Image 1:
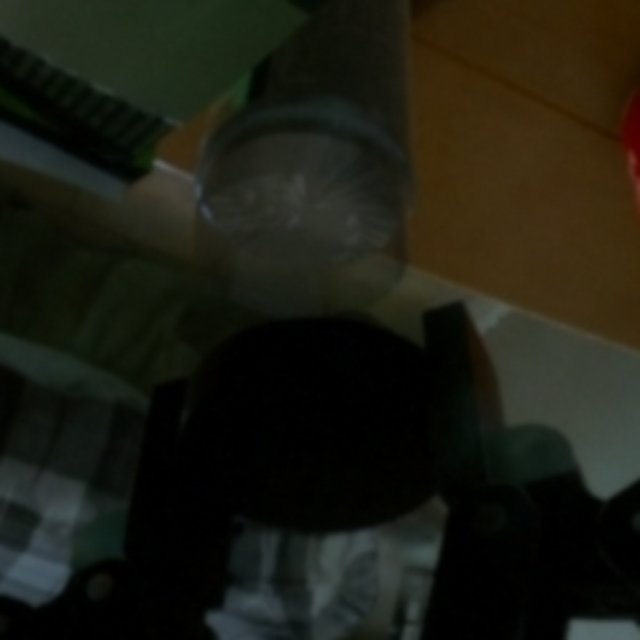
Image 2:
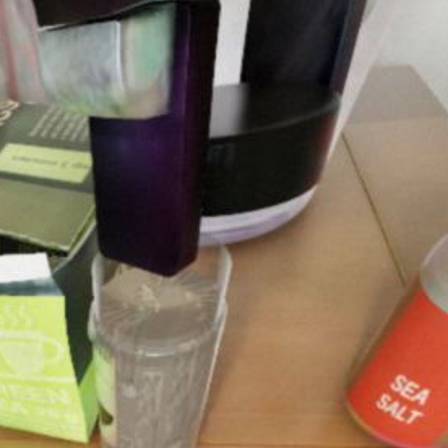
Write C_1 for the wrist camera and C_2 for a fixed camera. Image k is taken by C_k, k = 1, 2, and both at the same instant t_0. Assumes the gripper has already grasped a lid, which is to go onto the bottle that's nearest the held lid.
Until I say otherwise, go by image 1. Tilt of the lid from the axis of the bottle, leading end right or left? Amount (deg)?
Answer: Left, 1 deg

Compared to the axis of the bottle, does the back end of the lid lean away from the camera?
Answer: No

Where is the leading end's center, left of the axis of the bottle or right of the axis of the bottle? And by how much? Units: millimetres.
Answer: Right, 5.8 mm

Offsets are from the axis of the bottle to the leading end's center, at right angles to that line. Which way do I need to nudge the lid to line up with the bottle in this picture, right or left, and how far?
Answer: Left, 5.8 mm

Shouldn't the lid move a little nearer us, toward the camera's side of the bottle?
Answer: Yes

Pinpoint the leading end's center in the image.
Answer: (319, 408)

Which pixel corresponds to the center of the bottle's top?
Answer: (303, 206)

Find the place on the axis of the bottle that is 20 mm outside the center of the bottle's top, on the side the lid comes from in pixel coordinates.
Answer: (295, 288)

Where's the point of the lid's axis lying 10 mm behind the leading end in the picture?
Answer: (318, 455)

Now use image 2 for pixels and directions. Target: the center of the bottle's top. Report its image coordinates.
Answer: (157, 298)

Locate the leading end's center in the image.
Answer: (211, 177)

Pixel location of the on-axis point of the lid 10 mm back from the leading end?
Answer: (217, 121)

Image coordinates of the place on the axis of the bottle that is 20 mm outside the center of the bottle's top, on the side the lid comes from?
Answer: (161, 235)

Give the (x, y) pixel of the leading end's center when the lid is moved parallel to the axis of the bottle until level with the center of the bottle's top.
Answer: (190, 314)

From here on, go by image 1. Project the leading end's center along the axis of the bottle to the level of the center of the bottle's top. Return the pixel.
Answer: (330, 248)
